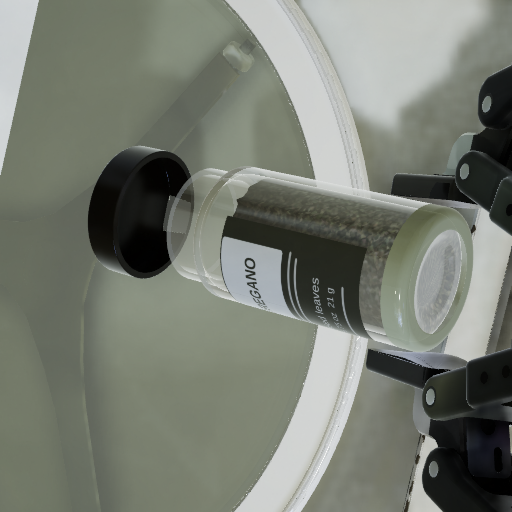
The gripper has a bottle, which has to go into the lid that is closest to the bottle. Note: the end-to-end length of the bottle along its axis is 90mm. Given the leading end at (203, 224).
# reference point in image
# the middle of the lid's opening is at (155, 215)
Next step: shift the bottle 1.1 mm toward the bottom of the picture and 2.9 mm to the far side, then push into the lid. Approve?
No. Swing the bottle's rear end 2.6° to the far side, pivoting on its leading end. Then make that move, and push it straight in.
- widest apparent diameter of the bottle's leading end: 113 px
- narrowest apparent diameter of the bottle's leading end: 67 px
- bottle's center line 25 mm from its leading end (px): (264, 238)
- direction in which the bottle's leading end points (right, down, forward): [-0.80, -0.20, 0.56]
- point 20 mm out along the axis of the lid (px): (202, 227)
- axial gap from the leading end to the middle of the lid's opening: 22.1 mm
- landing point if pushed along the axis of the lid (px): (151, 211)
